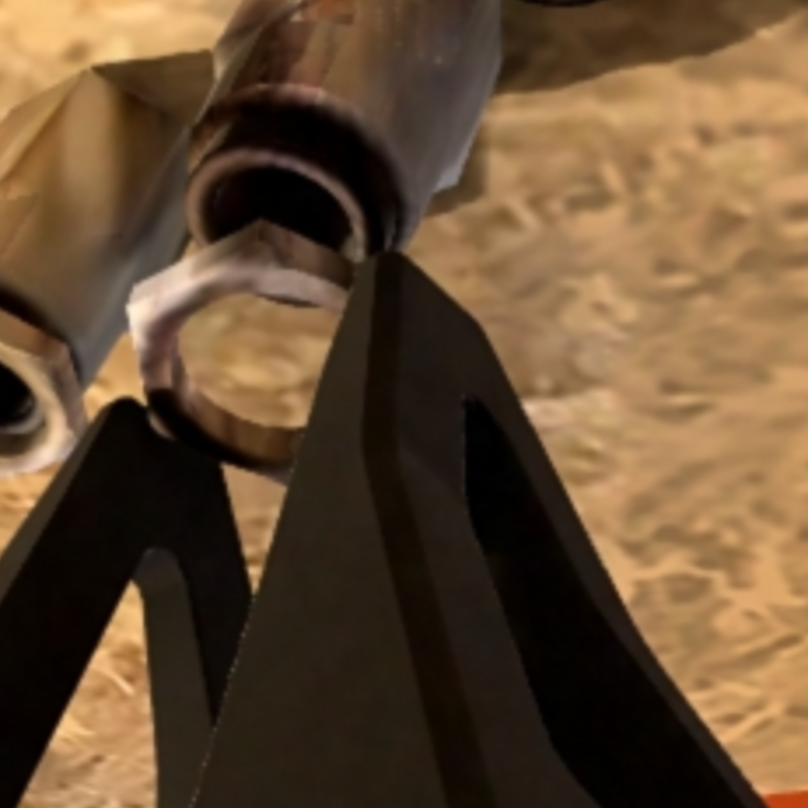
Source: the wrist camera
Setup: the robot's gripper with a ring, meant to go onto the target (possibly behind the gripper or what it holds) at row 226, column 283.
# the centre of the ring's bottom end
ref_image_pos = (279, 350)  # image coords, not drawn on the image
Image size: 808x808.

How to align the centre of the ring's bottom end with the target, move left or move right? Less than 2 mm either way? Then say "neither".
left
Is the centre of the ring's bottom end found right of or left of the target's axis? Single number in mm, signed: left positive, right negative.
-4.6
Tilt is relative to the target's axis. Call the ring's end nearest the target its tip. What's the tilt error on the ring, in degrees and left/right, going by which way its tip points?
7.4° left
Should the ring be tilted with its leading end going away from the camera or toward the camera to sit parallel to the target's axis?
toward
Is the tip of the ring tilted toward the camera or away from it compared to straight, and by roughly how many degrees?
Away from the camera, 8.2°
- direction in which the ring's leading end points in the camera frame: [0.11, -0.67, 0.74]
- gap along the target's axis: 16.5 mm
